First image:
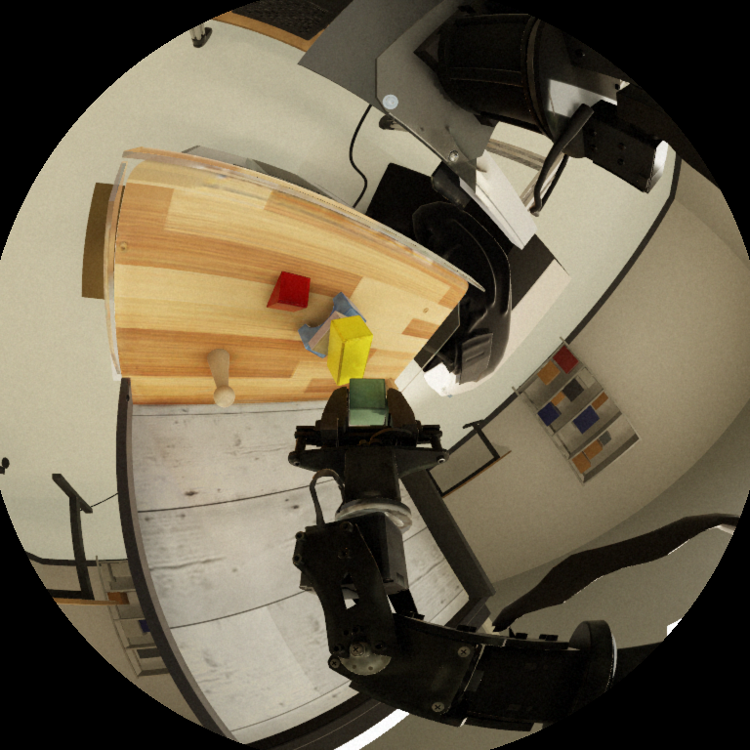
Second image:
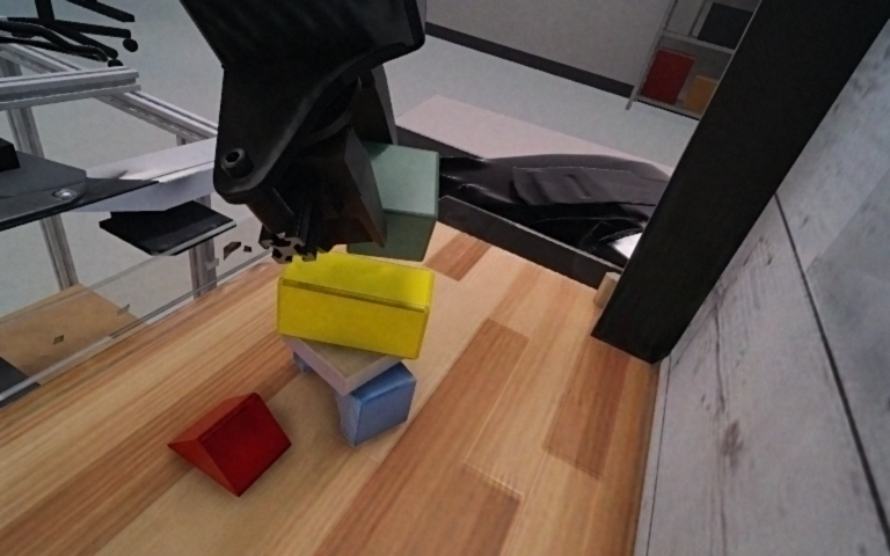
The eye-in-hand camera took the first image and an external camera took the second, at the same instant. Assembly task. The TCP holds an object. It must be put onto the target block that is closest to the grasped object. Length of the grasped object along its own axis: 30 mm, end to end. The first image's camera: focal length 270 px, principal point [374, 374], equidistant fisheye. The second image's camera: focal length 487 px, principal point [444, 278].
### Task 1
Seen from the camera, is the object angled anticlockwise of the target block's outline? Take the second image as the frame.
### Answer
Yes
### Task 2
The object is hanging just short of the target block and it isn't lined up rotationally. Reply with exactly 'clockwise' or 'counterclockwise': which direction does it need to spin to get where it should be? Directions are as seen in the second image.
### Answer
clockwise
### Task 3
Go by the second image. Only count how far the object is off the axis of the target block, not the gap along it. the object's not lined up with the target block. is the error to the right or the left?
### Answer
to the right
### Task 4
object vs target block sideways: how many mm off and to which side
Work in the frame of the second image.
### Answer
7.4 mm, right
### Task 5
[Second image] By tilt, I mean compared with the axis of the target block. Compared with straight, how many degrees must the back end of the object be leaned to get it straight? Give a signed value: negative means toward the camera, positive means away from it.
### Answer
+25°
